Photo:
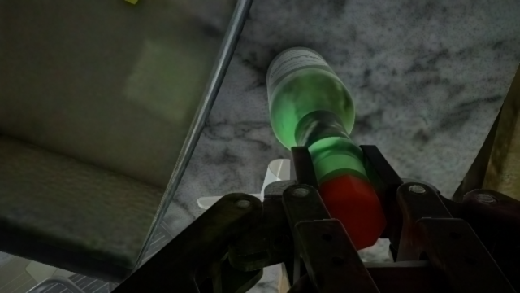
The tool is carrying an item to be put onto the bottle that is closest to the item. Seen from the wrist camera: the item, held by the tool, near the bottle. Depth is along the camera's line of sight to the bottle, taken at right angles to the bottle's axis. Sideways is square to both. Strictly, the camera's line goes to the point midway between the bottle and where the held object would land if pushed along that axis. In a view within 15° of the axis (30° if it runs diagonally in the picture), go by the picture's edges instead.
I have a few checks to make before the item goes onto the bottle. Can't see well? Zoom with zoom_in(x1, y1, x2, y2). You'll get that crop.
zoom_in(280, 160, 390, 270)
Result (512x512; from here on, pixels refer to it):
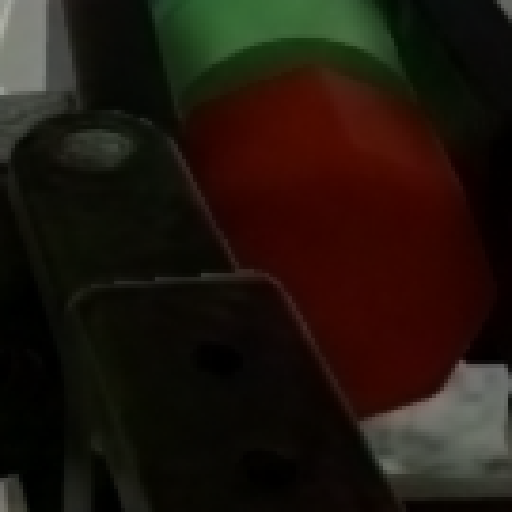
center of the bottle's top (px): [291, 159]
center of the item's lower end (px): [299, 204]
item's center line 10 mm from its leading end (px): [327, 277]
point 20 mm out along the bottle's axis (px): [348, 308]
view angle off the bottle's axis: 33 deg
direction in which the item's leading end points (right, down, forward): [-0.01, -0.40, 0.92]
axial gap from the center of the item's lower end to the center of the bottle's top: 3 mm
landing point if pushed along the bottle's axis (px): [292, 186]
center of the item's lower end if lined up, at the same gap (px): [298, 178]
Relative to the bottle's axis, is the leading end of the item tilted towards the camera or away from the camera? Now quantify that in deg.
0 deg
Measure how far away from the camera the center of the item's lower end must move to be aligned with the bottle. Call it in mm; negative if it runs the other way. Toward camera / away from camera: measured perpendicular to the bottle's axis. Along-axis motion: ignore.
-2
